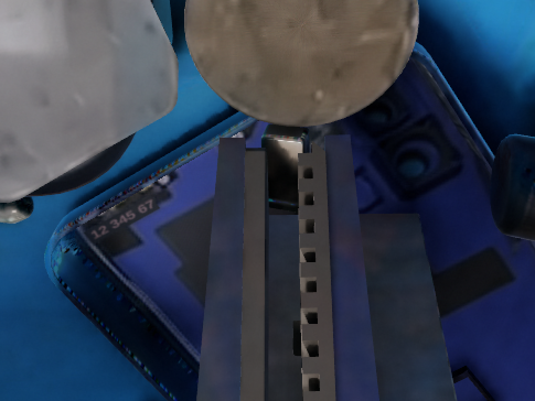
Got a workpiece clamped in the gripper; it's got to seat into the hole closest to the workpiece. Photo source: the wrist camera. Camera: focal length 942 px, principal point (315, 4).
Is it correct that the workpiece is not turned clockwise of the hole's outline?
No
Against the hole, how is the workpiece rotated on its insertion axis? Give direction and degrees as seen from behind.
Clockwise 13°
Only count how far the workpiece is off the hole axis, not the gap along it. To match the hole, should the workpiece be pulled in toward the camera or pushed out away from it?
Pulled in
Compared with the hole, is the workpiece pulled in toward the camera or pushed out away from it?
Pushed out
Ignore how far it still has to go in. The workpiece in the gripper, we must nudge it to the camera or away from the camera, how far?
To the camera, 1.5 mm.
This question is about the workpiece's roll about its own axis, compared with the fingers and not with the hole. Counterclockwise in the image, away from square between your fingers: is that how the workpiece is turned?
No
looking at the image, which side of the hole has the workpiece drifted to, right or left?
left
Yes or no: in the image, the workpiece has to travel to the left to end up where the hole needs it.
No
